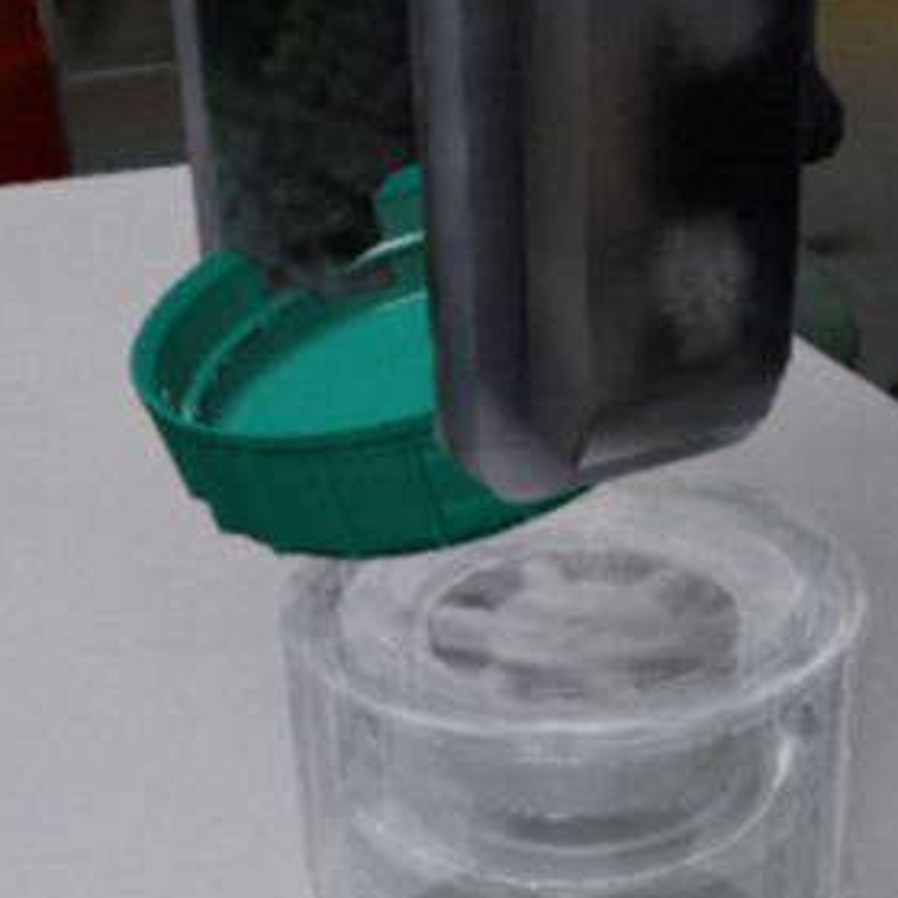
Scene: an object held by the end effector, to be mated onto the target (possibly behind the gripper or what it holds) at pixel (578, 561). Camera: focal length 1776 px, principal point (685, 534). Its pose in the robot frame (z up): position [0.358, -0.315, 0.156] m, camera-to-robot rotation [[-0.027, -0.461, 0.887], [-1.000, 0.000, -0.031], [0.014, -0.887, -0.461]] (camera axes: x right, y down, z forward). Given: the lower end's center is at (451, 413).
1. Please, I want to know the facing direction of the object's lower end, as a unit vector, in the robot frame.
[0.14, -0.22, -0.97]

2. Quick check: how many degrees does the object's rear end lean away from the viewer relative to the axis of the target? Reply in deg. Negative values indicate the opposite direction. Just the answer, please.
-7

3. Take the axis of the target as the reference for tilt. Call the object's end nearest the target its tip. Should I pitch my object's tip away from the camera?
No.

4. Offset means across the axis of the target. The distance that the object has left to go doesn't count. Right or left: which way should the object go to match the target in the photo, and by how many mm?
Right, 9 mm

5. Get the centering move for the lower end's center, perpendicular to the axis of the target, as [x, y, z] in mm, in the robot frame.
[0.6, -9.4, 0.0]

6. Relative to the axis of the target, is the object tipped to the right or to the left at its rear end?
Left

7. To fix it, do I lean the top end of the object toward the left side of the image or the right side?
Right side
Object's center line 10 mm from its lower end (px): (413, 299)
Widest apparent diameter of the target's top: 474 px
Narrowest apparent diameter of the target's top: 226 px
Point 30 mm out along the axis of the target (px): (572, 192)
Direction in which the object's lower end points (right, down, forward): [0.20, 0.79, 0.58]
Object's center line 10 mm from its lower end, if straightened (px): (444, 287)
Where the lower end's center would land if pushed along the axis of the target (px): (458, 564)
